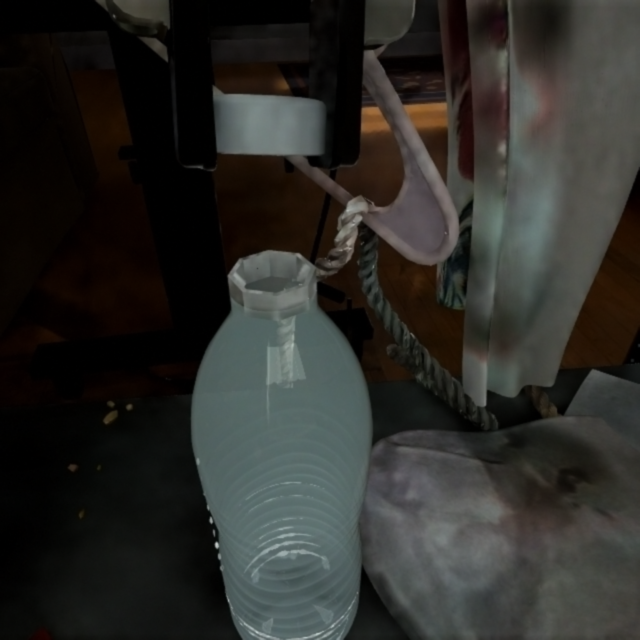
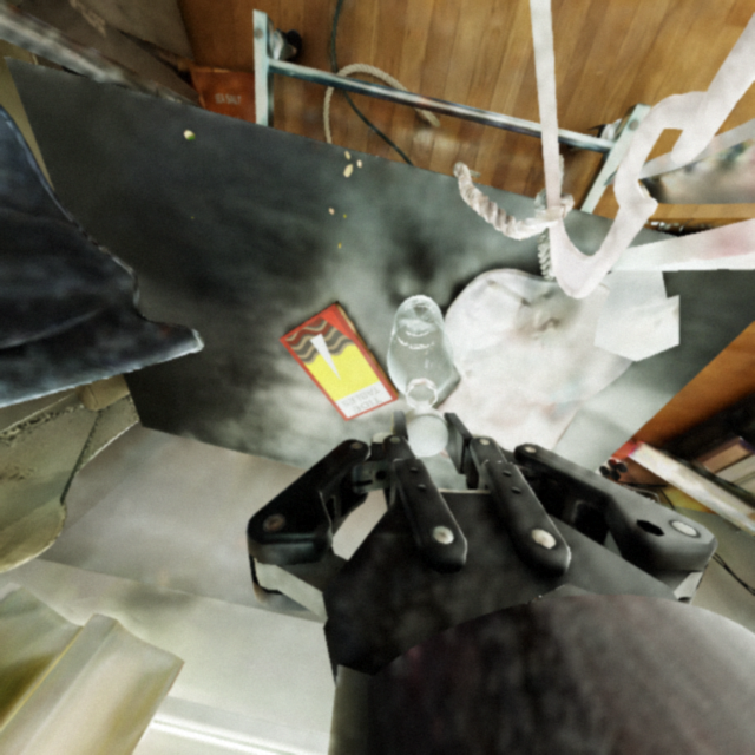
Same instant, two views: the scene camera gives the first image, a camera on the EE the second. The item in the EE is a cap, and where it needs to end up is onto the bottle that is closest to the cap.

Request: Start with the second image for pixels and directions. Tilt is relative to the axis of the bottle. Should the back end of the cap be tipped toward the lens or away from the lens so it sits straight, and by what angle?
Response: Away from the lens, 15°
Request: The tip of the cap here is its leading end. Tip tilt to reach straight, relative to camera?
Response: 15° toward the camera.
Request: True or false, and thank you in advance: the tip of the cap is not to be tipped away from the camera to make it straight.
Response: True
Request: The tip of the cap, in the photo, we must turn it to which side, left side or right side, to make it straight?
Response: right
